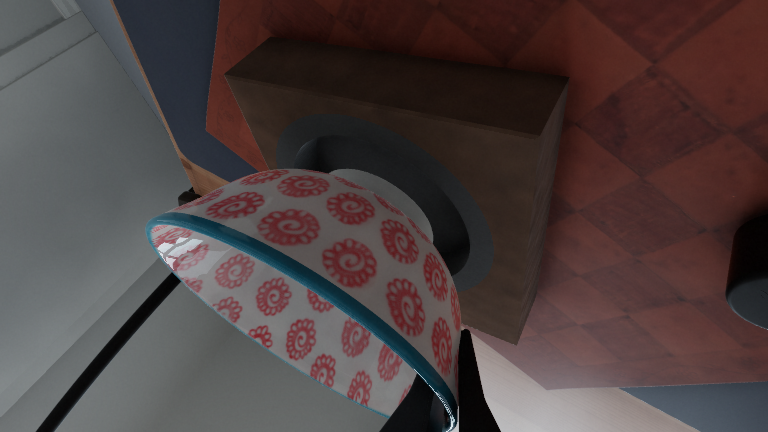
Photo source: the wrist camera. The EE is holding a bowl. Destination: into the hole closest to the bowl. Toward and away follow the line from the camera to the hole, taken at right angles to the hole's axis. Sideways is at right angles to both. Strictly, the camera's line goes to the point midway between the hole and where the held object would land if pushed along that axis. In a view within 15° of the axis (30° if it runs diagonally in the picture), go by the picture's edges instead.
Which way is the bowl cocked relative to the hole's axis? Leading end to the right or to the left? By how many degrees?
1° left
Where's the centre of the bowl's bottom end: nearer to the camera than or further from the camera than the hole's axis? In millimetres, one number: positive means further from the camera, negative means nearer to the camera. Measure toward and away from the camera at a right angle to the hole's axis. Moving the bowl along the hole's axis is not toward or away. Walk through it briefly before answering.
Leading end at x=377, y=213, hole at x=376, y=215
Gap along the axis ≈ 4.2 mm
Pushed straight in, it lands at x=382, y=205
Its miss has a component of 11.5 px nearer to the camera
Scale that way ≈ 1.26 px/mm
Offset = 11.5 / 1.26 = 9.1 mm
So: -9.1
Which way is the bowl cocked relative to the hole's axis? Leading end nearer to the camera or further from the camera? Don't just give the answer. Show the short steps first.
If it were straight, the bowl would be seen about 59° from end-on
It's seen about 61° from end-on
Its back end leans 61 - 59 = 2° further from the camera, so its leading end points nearer to the camera
So: nearer
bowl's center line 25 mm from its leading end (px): x=345, y=261
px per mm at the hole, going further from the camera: 1.2
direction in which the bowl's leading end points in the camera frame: [0.48, -0.73, 0.48]
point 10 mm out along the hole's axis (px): x=364, y=232
